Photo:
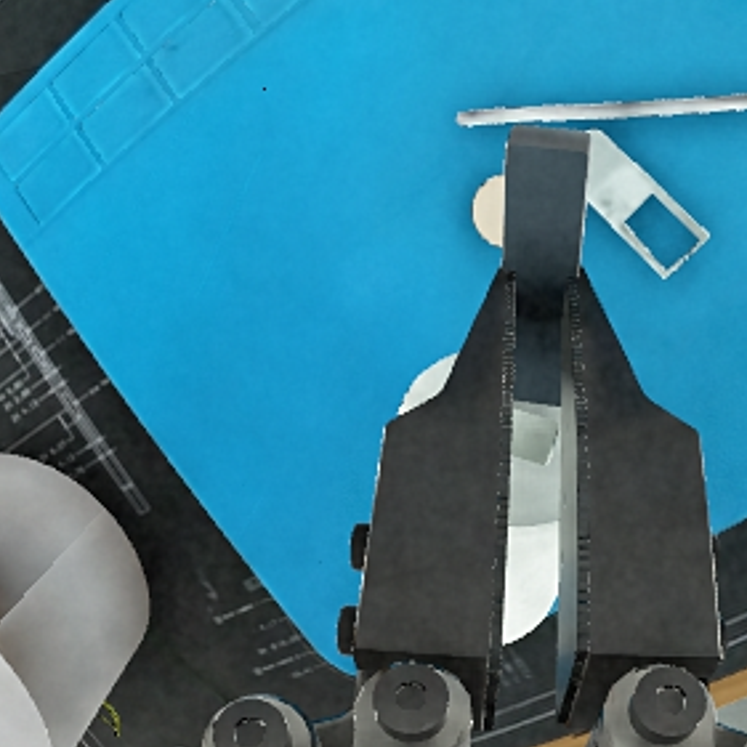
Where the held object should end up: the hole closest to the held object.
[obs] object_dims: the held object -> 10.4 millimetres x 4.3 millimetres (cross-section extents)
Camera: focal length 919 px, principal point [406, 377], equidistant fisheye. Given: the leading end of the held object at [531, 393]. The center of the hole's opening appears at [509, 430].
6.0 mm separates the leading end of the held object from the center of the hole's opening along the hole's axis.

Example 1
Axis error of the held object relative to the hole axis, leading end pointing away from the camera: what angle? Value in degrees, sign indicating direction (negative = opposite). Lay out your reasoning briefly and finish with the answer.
Leading end at [531, 393]
30 mm back along its center line: [541, 255]
If it were straight, that would be at [570, 252]
The difference has a component of 8.0 px toward the camera
At about 5.08 px/mm, that's 8.0 / 5.08 = 1.6 mm
Its back end leans asin(1.6 / 30) = 3° that way, so its leading end points away from the camera
Final answer: +3
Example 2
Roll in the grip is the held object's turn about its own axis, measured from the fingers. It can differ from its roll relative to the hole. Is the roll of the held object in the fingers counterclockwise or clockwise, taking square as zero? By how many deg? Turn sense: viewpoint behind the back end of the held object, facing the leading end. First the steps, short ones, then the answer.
Across its leading end, its midline runs from [499, 388] to [564, 398]
Square in the fingers, that would run from [498, 392] to [565, 394]
So it's rolled about 8° clockwise
Final answer: Clockwise, 8°
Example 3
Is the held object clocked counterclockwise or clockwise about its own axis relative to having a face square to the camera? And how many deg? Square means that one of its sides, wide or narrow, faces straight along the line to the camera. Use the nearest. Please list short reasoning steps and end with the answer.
Across its leading end, its midline runs from [499, 388] to [564, 398]
Square to the camera, that would run from [498, 391] to [565, 395]
So it's rolled about 6° clockwise
Final answer: Clockwise, 6°
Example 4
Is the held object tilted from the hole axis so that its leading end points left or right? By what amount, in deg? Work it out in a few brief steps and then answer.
Leading end at [531, 393]
30 mm back along its center line: [541, 255]
If it were straight, that would be at [570, 252]
The difference has a component of 27.3 px left
At about 7.65 px/mm, that's 27.3 / 7.65 = 3.6 mm
Its back end leans asin(3.6 / 30) = 7° that way, so its leading end points right
Final answer: Right, 7°
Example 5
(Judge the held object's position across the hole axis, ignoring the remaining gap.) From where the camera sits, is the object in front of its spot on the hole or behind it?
behind
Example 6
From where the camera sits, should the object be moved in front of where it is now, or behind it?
in front
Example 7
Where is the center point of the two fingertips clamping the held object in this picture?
[539, 264]
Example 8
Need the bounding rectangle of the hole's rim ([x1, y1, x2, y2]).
[455, 396, 560, 466]
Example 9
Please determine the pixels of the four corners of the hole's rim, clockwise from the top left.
[471, 396], [560, 422], [548, 466], [455, 438]
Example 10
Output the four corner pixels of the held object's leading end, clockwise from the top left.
[501, 377], [566, 387], [562, 409], [496, 399]
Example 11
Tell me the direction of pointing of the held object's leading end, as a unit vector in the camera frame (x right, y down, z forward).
[0.06, 0.61, 0.79]
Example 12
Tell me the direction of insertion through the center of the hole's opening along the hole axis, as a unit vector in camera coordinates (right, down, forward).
[-0.07, 0.63, 0.78]
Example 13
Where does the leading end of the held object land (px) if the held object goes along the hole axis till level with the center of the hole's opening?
[525, 416]
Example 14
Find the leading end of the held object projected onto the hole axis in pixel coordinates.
[515, 407]
